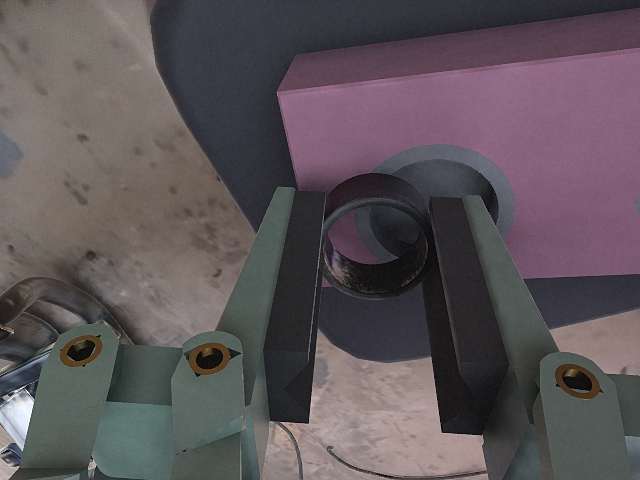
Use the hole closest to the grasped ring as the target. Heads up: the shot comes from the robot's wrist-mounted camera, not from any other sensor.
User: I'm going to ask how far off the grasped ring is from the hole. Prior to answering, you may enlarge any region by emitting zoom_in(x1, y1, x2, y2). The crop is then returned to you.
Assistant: zoom_in(180, 0, 550, 370)
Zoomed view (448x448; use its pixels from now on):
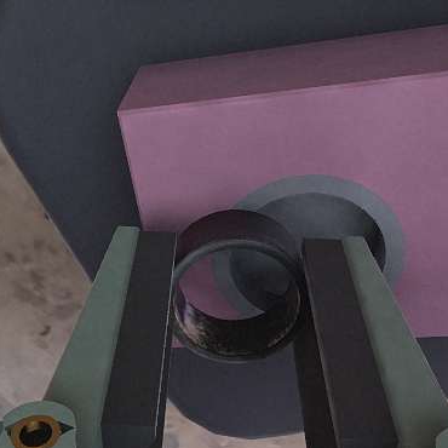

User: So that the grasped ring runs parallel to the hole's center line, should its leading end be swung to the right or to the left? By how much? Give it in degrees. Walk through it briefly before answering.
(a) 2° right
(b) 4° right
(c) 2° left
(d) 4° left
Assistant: Leading end at (233, 271)
10 mm back along its center line: (235, 294)
If it were straight, that would be at (232, 299)
The difference has a component of 3.4 px to the right
At about 4.86 px/mm, that's 3.4 / 4.86 = 0.7 mm
Its back end leans asin(0.7 / 10) = 4° that way, so its leading end points to the left
Final answer: b

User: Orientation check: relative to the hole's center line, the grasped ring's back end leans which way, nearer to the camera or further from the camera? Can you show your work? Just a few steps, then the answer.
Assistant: Leading end at (233, 271)
10 mm back along its center line: (235, 294)
If it were straight, that would be at (232, 299)
The difference has a component of 4.7 px nearer to the camera
At about 3.84 px/mm, that's 4.7 / 3.84 = 1.2 mm
Its back end leans asin(1.2 / 10) = 7° that way, so its leading end points further from the camera
Final answer: Nearer

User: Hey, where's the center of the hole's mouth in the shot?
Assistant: (305, 261)

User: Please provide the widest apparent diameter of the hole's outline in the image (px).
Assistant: 157 px

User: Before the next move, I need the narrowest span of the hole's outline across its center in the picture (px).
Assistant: 127 px

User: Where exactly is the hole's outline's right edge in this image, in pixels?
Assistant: (385, 258)

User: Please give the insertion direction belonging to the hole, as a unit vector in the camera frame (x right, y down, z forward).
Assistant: [0.12, -0.60, 0.79]

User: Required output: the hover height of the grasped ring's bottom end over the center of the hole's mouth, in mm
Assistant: 3.1 mm

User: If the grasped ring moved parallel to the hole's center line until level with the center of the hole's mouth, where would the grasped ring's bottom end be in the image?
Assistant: (234, 263)
